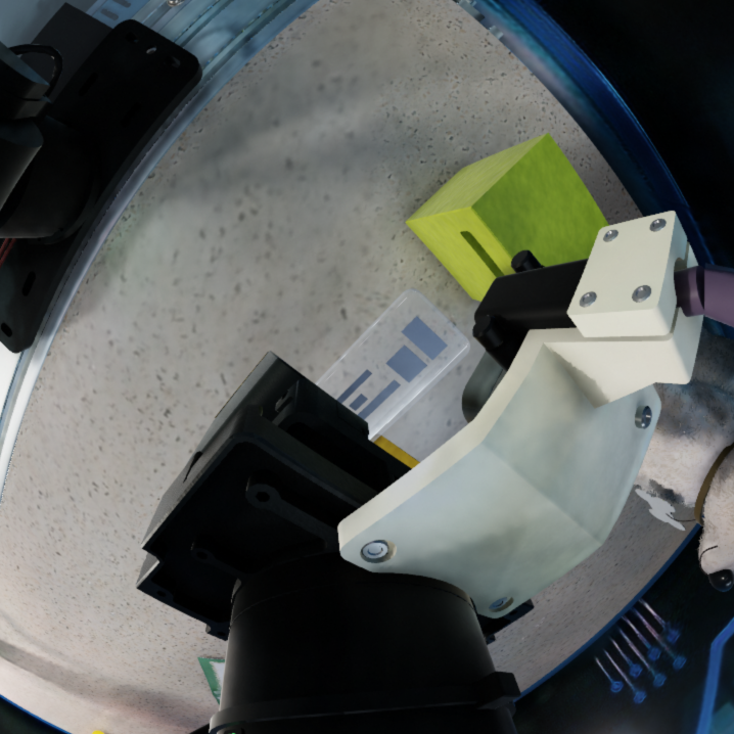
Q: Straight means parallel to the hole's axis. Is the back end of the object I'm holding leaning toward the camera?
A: No.
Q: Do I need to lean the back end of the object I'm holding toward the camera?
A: Yes.
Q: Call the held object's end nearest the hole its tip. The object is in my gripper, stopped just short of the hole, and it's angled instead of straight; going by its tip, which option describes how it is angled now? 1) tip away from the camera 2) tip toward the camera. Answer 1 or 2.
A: 2
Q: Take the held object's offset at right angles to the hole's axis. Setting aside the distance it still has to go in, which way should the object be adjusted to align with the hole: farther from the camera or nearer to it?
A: Farther
